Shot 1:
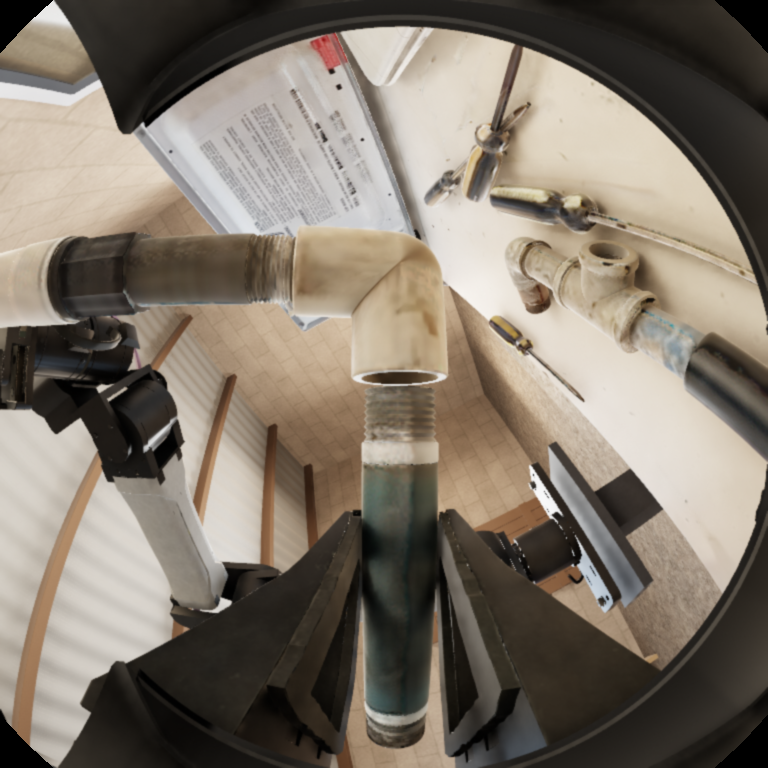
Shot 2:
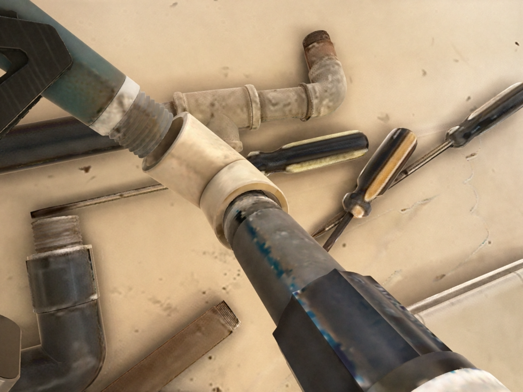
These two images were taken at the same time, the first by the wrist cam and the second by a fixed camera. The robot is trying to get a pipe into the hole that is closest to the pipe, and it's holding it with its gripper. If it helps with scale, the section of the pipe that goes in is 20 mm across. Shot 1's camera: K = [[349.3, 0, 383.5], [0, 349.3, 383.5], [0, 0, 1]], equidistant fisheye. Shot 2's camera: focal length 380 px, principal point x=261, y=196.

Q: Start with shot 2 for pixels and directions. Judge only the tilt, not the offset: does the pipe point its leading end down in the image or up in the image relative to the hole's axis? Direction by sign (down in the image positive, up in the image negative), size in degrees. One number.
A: 0
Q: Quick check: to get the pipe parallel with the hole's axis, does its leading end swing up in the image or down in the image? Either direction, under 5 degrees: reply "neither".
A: neither
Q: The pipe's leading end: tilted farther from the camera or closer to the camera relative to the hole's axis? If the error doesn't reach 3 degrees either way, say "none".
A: none
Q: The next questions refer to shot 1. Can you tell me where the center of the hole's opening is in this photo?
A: x=399, y=378
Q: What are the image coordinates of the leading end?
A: x=400, y=390
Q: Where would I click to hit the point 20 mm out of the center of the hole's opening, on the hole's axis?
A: x=400, y=449
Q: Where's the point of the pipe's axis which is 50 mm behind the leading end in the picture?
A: x=399, y=564
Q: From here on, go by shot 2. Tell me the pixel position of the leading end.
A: x=156, y=135
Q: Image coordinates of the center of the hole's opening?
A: x=164, y=140
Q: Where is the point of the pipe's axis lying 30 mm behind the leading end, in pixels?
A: x=78, y=80
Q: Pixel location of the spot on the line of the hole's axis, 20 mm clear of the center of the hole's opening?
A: x=116, y=105
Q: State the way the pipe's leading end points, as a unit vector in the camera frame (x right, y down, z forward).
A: [0.68, 0.51, 0.53]
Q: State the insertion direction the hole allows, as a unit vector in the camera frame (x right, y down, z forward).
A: [0.68, 0.52, 0.52]
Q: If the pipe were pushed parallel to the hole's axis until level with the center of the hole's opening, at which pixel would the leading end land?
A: x=163, y=141
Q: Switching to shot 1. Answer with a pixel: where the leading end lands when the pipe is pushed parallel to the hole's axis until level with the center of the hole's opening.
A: x=399, y=378
